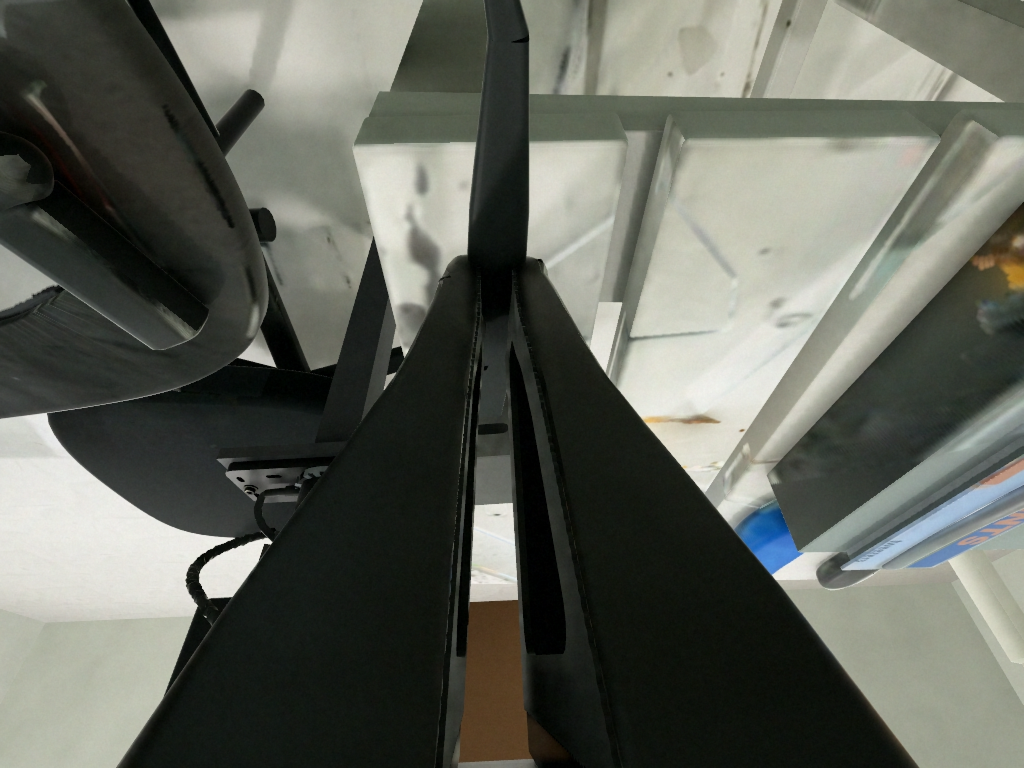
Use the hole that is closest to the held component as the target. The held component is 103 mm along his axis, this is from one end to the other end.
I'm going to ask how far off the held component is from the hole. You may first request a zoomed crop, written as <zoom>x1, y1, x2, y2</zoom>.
<zoom>400, 290, 550, 440</zoom>
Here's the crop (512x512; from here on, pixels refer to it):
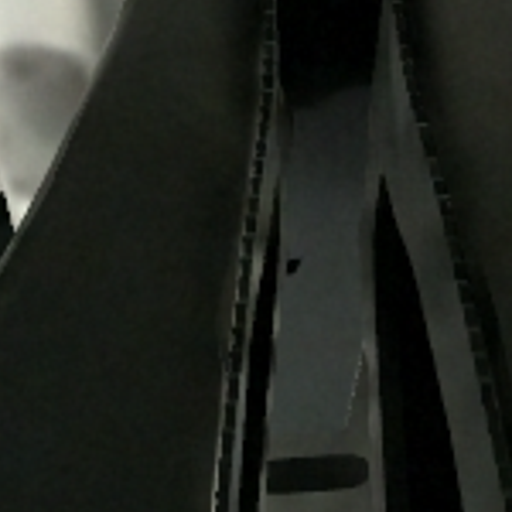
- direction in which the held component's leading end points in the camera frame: [-0.06, 0.51, 0.86]
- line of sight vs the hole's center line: 35°
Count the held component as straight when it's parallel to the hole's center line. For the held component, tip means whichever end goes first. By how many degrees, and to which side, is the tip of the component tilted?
6° to the left
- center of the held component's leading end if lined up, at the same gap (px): x=298, y=421
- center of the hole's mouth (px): x=309, y=474
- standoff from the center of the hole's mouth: 7.4 mm
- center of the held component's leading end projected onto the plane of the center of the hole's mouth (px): x=311, y=475
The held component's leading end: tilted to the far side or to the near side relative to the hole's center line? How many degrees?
11° to the far side
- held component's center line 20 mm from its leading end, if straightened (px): x=268, y=250
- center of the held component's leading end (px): x=301, y=422
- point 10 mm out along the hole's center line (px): x=294, y=400
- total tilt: 12°
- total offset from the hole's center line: 0.2 mm
